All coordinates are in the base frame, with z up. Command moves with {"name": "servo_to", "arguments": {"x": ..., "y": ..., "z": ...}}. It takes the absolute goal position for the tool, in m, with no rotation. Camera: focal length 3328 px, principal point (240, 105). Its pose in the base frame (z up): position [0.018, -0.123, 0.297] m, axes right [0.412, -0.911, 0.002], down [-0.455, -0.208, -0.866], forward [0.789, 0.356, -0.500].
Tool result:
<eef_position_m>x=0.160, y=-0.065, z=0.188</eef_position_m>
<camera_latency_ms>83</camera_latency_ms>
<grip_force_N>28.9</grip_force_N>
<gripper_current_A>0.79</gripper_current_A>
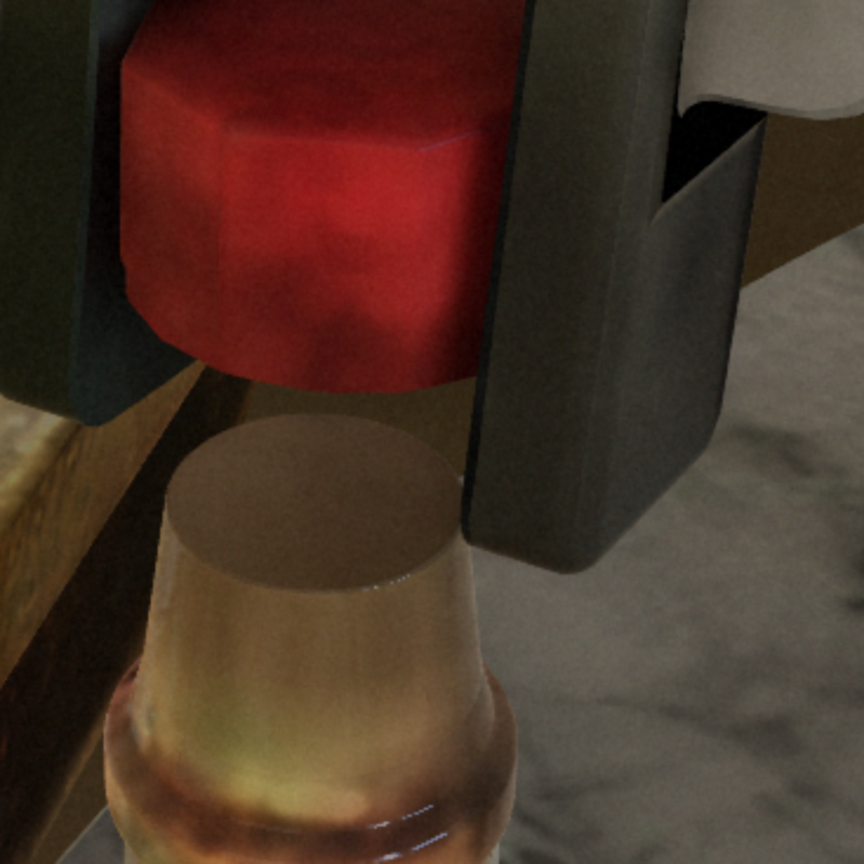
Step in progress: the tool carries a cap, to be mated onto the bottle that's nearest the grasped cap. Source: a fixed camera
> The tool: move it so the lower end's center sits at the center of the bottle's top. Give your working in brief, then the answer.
Now at x=0.160, y=-0.065, z=0.188
Move by x=0.008, y=0.005, z=-0.022
x: 0.160 + 0.008 = 0.168
y: -0.065 + 0.005 = -0.060
z: 0.188 - 0.022 = 0.166
Answer: {"name": "servo_to", "arguments": {"x": 0.168, "y": -0.060, "z": 0.166}}
